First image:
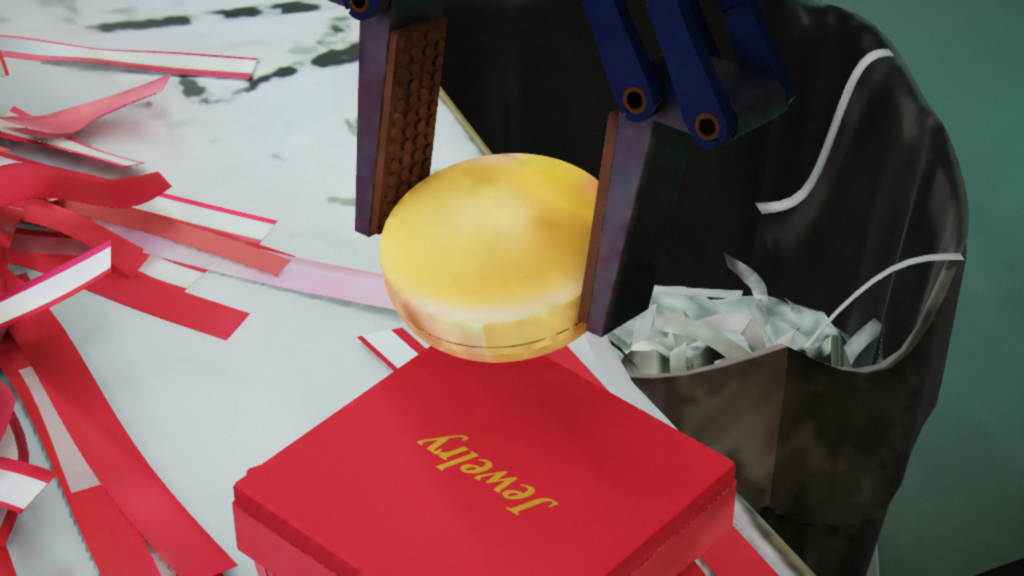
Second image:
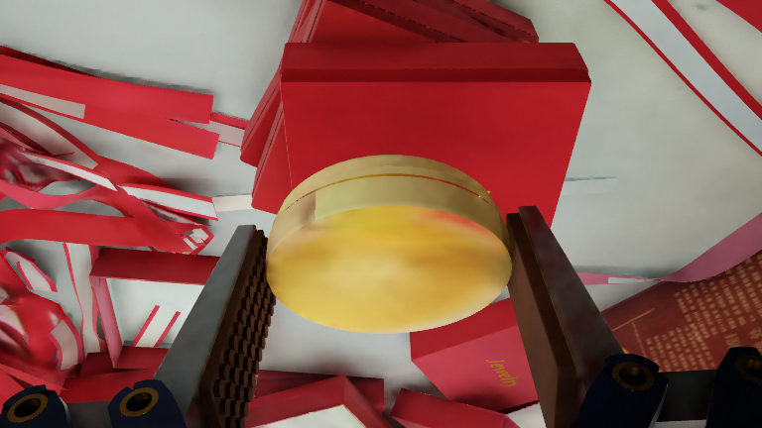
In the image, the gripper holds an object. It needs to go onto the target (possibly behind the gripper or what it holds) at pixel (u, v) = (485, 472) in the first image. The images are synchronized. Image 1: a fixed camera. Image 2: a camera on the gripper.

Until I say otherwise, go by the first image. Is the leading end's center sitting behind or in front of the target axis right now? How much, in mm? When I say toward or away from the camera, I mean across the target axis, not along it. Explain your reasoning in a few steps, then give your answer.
The first image: leading end at (507, 282), target at (485, 472)
The second image: leading end at (387, 224), target at (427, 199)
Let g be the gap along the axis, d the offset away from the first image's camera, and s the offset to the right in the first image
s ≈ 5.7 mm
In the first image it looks 47.0 mm out along the axis: 0.73 g + 0.68 d - 0.01 s = 47.0
In the second image it looks 5.4 mm out along the axis: 0.67 g - 0.62 d - 0.41 s = 5.4
Solving: g = 37.9 mm, d = 28.5 mm
Final answer: 28.5 mm behind
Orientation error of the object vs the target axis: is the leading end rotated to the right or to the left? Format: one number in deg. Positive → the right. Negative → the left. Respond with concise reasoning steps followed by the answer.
Leading end at (507, 282)
10 mm back along its center line: (503, 253)
If it were straight, that would be at (507, 250)
The difference has a component of 4.5 px to the left
At about 4.08 px/mm, that's 4.5 / 4.08 = 1.1 mm
Its back end leans asin(1.1 / 10) = 6° that way, so its leading end points to the right
Final answer: 6
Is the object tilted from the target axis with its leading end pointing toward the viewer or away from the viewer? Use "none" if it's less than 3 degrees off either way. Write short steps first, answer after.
Leading end at (507, 282)
10 mm back along its center line: (503, 253)
If it were straight, that would be at (507, 250)
The difference has a component of 3.1 px toward the viewer
At about 2.46 px/mm, that's 3.1 / 2.46 = 1.3 mm
Its back end leans asin(1.3 / 10) = 7° that way, so its leading end points away from the viewer
Final answer: Away
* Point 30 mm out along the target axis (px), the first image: (484, 381)
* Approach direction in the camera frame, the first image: [0.00, 0.79, 0.62]
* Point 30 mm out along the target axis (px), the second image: (434, 266)
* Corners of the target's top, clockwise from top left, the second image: (277, 81), (595, 81), (535, 285), (302, 287)
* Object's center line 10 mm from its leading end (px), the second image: (388, 257)
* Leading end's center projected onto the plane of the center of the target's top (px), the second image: (383, 138)
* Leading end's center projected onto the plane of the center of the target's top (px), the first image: (507, 396)
